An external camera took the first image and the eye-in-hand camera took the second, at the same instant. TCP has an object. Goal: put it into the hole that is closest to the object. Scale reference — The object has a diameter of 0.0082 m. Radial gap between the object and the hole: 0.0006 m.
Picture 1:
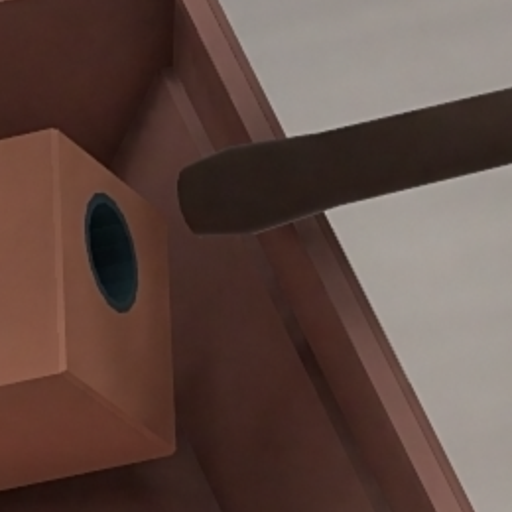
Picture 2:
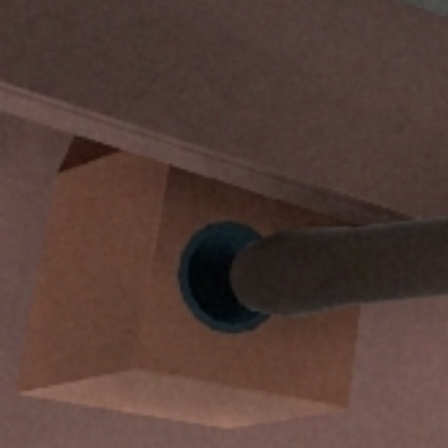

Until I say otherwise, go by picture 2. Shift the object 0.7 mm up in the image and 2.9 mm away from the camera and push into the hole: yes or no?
No. Swing the object's tail end 4° up in the image, pivoting on its leading end. Then make that move, and guide it straight in.
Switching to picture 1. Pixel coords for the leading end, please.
[195, 201]
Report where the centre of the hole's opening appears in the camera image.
[111, 252]
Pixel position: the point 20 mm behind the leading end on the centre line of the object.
[388, 155]
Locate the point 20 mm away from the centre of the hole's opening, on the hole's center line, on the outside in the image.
[309, 209]
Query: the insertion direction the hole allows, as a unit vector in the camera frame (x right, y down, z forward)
[-0.91, 0.20, 0.37]
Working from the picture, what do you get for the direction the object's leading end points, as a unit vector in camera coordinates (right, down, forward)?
[-0.88, 0.21, 0.43]
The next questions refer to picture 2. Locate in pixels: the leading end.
[262, 276]
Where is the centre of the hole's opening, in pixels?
[231, 277]
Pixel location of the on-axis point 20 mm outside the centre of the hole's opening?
[352, 247]
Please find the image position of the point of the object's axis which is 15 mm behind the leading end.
[359, 265]
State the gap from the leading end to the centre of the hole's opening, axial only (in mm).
9.5
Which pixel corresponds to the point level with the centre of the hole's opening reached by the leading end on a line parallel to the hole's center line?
[207, 290]
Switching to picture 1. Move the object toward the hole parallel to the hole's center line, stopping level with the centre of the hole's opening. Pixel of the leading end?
[101, 222]
